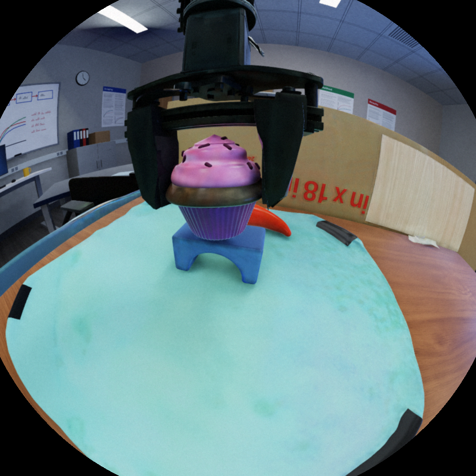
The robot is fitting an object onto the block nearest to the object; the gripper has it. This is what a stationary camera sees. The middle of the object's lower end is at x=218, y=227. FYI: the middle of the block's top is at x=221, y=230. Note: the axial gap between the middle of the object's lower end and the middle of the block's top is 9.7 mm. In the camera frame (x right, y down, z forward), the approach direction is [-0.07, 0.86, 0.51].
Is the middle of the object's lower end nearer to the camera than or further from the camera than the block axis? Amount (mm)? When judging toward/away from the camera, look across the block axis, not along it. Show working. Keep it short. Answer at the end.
Leading end at x=218, y=227, block at x=221, y=230
Gap along the axis ≈ 9.7 mm
Pushed straight on, it lands at x=218, y=242
Its miss has a component of 11.7 px nearer to the camera
Scale that way ≈ 0.8 px/mm
Offset = 11.7 / 0.8 = 14.6 mm
=> 14.6 mm nearer
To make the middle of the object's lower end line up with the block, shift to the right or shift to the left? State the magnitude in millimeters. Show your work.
Leading end at x=218, y=227, block at x=221, y=230
Gap along the axis ≈ 9.7 mm
Pushed straight on, it lands at x=218, y=242
Its miss has a component of 2.8 px to the left
Scale that way ≈ 1.59 px/mm
Offset = 2.8 / 1.59 = 1.8 mm
=> 1.8 mm right
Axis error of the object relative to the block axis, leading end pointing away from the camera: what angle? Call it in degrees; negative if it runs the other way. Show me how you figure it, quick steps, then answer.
If it were straight, the object would be seen about 63° from end-on
It's seen about 63° from end-on
Its upper end leans 63 - 63 = 0°
=> 0
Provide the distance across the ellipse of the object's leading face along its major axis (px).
55
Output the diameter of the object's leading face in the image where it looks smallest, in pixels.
25
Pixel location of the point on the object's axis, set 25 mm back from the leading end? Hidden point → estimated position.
x=216, y=184
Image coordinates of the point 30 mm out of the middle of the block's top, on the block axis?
x=223, y=186
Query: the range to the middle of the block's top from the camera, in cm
12.2 cm
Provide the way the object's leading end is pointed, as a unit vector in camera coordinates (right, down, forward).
[0.00, 0.86, 0.51]
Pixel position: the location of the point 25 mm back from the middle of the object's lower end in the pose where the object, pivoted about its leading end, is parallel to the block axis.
x=219, y=184
